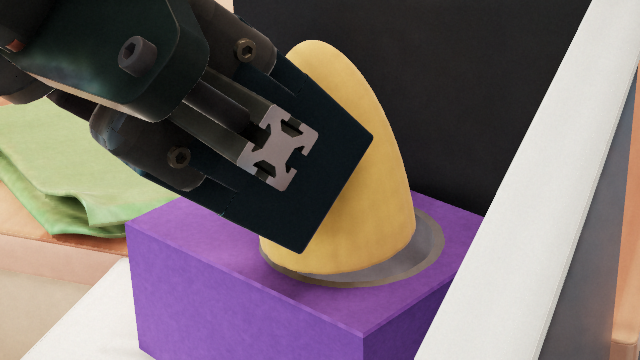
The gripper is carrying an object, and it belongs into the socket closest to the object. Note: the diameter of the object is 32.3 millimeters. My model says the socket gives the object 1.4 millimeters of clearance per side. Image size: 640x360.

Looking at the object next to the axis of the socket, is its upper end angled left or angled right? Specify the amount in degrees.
Left, 5 degrees

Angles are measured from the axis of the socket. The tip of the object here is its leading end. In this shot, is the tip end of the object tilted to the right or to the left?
It's tilted to the right.

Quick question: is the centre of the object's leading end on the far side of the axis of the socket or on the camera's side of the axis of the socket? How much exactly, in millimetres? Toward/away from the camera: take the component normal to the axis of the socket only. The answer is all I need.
Camera's side, 3.9 mm

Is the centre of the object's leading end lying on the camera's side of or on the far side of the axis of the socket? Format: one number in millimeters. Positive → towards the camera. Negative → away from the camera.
3.9

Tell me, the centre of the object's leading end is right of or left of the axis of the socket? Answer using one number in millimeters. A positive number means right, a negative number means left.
-2.8

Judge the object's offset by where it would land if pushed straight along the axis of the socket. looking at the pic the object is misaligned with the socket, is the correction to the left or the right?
to the right

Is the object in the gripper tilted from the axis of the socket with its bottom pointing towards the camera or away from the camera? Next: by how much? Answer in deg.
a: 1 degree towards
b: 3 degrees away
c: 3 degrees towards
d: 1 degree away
b

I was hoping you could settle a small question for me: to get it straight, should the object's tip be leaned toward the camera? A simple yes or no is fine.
Yes

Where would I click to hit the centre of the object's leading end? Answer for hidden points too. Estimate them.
[337, 232]

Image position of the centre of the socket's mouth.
[351, 238]

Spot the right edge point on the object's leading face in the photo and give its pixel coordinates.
[416, 224]

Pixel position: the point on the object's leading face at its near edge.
[338, 275]

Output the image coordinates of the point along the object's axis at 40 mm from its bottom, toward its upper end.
[313, 56]

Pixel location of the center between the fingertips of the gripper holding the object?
[300, 166]

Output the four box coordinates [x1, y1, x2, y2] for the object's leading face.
[261, 192, 415, 276]

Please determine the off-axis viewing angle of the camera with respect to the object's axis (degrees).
58 degrees

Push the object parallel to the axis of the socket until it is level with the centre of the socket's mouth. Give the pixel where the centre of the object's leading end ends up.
[338, 247]

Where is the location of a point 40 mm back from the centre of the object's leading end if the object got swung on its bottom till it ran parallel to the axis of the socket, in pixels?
[333, 50]

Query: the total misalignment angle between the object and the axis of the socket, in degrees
6 degrees
